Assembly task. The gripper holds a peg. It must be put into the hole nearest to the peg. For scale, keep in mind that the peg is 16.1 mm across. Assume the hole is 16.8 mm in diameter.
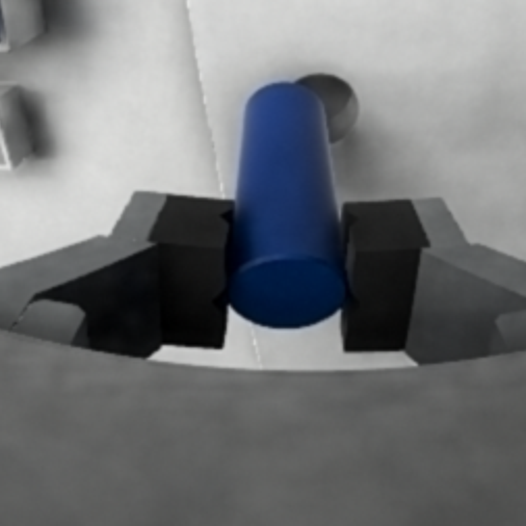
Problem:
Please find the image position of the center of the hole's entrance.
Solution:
(319, 111)
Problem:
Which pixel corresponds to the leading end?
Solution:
(284, 115)
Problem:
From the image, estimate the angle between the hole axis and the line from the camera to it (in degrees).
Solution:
23°
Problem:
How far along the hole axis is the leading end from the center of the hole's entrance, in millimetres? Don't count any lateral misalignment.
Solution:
5.8 mm
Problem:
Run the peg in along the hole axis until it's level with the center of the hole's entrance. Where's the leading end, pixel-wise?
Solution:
(284, 104)
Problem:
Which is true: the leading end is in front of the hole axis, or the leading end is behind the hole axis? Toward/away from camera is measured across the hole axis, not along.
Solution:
In front
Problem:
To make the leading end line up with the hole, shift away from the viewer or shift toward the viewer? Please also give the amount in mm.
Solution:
Away, 2.0 mm
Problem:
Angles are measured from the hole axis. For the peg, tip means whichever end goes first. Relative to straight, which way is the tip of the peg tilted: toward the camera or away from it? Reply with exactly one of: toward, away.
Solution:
toward
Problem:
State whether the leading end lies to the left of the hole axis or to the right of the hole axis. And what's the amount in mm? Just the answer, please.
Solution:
Left, 7.2 mm
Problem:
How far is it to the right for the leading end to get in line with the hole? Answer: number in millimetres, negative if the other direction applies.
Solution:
7.2
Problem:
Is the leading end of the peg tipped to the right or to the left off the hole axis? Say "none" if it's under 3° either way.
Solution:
none
